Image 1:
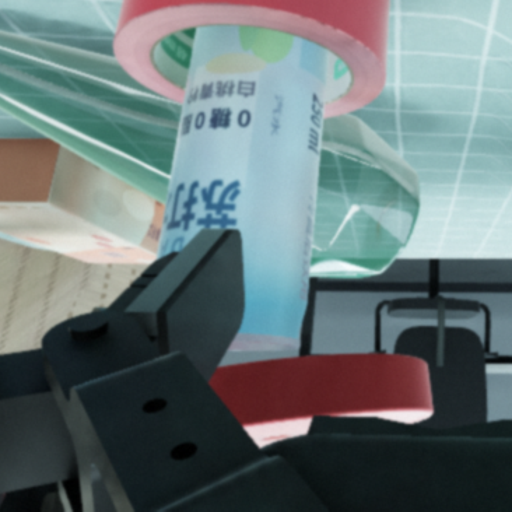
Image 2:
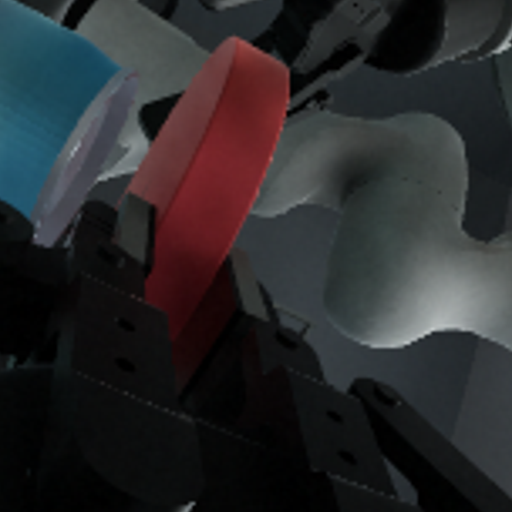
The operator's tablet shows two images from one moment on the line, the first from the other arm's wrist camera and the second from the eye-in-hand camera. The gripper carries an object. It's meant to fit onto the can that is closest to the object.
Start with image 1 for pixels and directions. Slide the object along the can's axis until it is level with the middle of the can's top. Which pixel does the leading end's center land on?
[278, 344]
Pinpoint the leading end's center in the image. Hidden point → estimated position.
[274, 386]
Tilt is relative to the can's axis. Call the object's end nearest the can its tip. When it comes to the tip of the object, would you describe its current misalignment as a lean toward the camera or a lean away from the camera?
Away
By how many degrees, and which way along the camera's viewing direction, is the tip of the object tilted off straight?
7° away from the camera
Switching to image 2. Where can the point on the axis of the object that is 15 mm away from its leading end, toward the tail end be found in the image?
[190, 227]
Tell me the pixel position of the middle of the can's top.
[87, 167]
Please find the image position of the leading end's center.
[139, 200]
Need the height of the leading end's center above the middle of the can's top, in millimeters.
12.5 mm
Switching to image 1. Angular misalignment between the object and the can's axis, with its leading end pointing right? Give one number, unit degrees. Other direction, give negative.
-7
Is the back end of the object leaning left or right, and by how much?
Right, 7°
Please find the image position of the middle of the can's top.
[224, 346]
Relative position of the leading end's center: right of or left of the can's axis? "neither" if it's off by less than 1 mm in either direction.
right
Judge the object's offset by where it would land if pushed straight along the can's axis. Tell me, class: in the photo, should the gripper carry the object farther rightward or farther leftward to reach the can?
It should carry it farther leftward.
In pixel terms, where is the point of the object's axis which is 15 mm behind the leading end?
[275, 438]
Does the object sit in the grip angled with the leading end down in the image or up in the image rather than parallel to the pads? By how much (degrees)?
up, 89 degrees
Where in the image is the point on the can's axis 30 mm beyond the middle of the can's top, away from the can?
[211, 445]
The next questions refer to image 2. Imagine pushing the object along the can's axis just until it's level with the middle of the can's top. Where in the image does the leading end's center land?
[96, 176]
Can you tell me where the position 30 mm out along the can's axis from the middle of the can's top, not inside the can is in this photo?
[204, 230]
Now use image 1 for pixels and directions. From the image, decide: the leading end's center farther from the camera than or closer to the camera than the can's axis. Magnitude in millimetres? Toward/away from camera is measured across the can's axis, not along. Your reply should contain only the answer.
closer, 15.0 mm
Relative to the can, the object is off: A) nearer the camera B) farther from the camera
A
